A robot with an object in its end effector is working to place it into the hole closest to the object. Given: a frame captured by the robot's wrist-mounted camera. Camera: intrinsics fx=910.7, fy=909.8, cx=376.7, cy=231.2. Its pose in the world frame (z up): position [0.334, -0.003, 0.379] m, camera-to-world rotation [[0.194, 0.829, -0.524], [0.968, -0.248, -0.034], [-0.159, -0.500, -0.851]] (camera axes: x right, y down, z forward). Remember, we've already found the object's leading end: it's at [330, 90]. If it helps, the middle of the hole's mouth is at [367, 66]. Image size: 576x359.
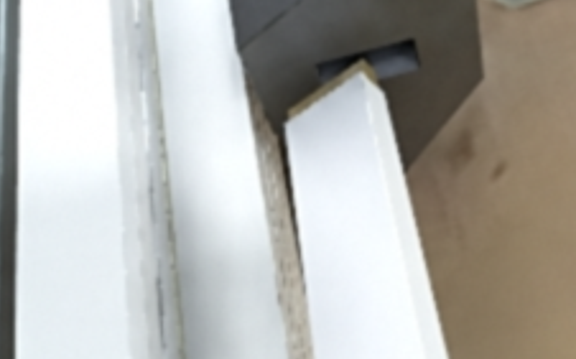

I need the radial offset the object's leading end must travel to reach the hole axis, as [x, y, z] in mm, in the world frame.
[0.0, 9.9, 1.0]

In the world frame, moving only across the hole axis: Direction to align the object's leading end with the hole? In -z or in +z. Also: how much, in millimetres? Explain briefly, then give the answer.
Move right ≈ 9.9 mm, along [0.00, 1.00, -0.03]
Move away from the camera ≈ -1.3 mm, along [0.00, -0.03, -1.00]
z: 9.9 × -0.03 + -1.3 × -1.0 = 1.0 mm
Answer: +z, 1.0 mm

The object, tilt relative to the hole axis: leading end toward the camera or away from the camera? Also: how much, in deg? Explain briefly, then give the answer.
If it were straight, the object would be seen about 49° from end-on
It's seen about 40° from end-on
Its tail end leans 49 - 40 = 9° toward the camera, so its leading end points away from the camera
Answer: Away, 9°

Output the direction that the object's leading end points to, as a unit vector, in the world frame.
[-0.99, 0.02, -0.16]

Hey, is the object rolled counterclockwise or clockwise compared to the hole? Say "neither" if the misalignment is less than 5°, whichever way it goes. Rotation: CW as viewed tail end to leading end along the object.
Counterclockwise

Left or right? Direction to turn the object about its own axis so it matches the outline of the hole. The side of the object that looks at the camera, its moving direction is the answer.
Right

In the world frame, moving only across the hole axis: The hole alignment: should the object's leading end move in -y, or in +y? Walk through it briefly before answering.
Move right ≈ 9.9 mm, along [0.00, 1.00, -0.03]
Move away from the camera ≈ -1.3 mm, along [0.00, -0.03, -1.00]
y: 9.9 × 1.0 + -1.3 × -0.03 = 9.9 mm
Answer: +y

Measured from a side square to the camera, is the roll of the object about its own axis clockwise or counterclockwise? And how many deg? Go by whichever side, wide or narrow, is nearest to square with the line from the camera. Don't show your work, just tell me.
Counterclockwise, 31°

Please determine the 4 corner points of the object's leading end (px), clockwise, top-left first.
[287, 110], [362, 58], [374, 70], [300, 121]

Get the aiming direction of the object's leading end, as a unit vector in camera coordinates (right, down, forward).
[-0.15, -0.74, 0.65]

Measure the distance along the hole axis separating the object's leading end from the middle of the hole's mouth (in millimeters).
3.4 mm

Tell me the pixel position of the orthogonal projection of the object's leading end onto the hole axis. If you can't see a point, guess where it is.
[370, 77]

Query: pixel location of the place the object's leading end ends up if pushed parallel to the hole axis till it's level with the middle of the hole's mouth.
[328, 79]

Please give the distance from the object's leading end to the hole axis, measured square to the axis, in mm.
10.0 mm
